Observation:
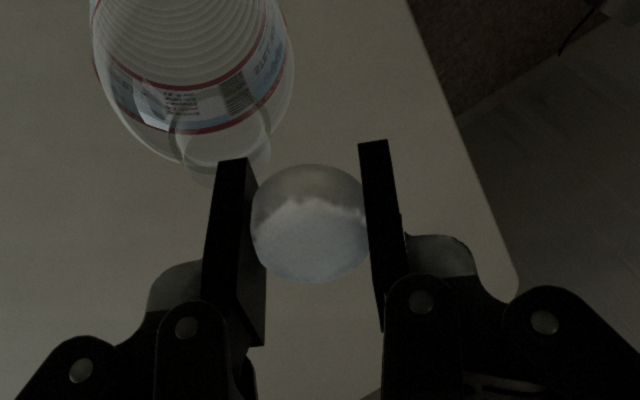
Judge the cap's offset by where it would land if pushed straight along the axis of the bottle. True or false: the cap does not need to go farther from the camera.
True
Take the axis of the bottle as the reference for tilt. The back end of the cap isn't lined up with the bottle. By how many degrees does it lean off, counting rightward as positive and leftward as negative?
-16.0°
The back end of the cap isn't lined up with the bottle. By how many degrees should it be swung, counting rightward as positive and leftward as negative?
+16.0°
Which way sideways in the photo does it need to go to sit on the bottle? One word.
left
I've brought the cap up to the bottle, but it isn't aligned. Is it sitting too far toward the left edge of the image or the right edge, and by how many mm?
The right edge, 14.1 mm
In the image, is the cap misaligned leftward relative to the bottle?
No
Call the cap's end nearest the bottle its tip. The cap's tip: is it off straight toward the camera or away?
Away, by 8.8°.
